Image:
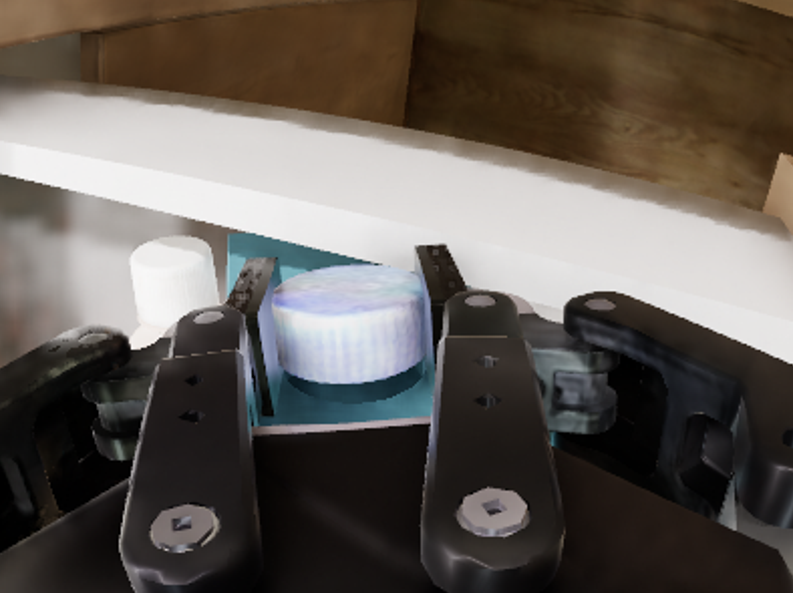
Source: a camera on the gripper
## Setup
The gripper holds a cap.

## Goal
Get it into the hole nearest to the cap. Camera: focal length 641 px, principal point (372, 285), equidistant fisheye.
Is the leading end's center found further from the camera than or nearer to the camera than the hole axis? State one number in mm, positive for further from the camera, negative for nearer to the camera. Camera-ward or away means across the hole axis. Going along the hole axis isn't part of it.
-10
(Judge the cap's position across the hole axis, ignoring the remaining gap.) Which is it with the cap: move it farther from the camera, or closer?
Move it farther from the camera, 10 mm.
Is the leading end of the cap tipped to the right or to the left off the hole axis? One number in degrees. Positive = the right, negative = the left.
3
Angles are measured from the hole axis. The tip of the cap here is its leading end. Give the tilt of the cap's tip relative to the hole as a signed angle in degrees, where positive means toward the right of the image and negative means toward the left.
+3°
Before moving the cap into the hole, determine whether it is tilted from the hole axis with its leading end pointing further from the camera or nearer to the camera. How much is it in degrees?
nearer, 7°
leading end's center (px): (352, 348)
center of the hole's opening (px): (354, 359)
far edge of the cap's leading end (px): (352, 319)
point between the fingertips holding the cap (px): (349, 290)
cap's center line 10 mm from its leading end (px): (348, 305)
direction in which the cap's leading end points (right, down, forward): [0.06, 0.94, 0.33]
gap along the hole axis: 9 mm
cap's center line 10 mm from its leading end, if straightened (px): (351, 307)
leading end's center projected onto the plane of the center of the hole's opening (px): (353, 384)
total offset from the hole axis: 10 mm
